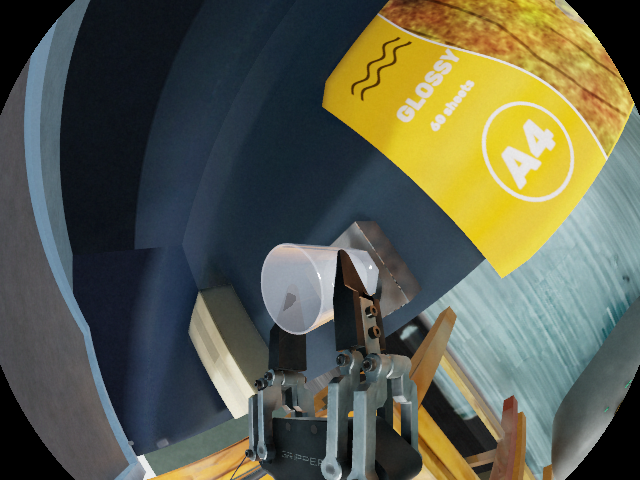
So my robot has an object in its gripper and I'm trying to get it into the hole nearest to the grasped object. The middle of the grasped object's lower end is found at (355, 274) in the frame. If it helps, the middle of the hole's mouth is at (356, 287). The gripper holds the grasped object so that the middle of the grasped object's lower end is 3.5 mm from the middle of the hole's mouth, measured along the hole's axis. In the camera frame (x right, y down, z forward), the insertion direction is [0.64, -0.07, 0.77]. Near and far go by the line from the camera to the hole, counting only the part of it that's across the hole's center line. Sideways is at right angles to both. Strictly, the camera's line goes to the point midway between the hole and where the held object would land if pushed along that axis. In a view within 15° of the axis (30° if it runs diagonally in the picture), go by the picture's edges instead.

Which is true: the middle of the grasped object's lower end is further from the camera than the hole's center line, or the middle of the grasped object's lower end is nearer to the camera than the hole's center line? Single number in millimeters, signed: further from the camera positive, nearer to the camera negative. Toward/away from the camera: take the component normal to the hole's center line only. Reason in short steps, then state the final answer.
Leading end at (355, 274), hole at (356, 287)
Gap along the axis ≈ 3.5 mm
Pushed straight in, it lands at (358, 274)
Its miss has a component of 6.9 px nearer to the camera
Scale that way ≈ 1.06 px/mm
Offset = 6.9 / 1.06 = 6.5 mm
So: -6.5
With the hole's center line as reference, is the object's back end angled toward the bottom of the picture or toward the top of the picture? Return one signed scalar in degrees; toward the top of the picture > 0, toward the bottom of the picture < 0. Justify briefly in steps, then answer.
Leading end at (355, 274)
50 mm back along its center line: (311, 284)
If it were straight, that would be at (313, 290)
The difference has a component of 5.2 px toward the top of the picture
At about 1.64 px/mm, that's 5.2 / 1.64 = 3.2 mm
Its back end leans asin(3.2 / 50) = 4° that way, so its leading end points toward the bottom of the picture
So: 4
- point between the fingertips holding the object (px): (314, 267)
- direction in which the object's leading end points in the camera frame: [0.65, -0.01, 0.76]
